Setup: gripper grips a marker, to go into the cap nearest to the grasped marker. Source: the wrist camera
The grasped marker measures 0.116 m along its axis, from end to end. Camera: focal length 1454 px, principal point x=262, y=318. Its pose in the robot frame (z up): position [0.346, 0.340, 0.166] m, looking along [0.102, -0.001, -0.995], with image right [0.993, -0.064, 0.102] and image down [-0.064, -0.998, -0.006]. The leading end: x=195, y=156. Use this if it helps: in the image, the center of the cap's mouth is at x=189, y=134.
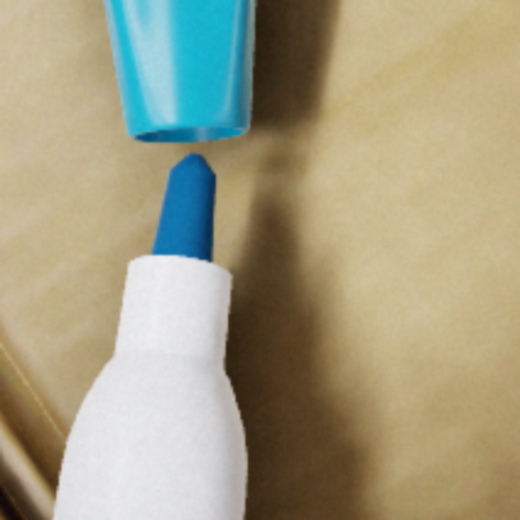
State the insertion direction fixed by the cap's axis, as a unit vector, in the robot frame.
[0.00, 1.00, 0.00]
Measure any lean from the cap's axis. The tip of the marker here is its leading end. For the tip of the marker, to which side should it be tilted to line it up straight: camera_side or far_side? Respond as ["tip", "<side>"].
["tip", "camera_side"]
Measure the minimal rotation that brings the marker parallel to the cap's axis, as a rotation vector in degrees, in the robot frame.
[14, 0, 11]
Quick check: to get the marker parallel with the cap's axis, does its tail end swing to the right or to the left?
right
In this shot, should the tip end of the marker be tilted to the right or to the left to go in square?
It should be tilted to the left.
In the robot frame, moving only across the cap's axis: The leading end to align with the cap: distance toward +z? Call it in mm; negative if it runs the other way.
-3
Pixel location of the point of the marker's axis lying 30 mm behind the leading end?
x=157, y=455
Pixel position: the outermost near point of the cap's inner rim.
x=188, y=127
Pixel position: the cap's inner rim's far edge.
x=189, y=141
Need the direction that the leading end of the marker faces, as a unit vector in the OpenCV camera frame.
[0.11, -0.96, 0.26]
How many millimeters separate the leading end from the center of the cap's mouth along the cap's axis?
2 mm
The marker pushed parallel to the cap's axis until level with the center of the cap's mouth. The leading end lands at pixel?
x=193, y=130
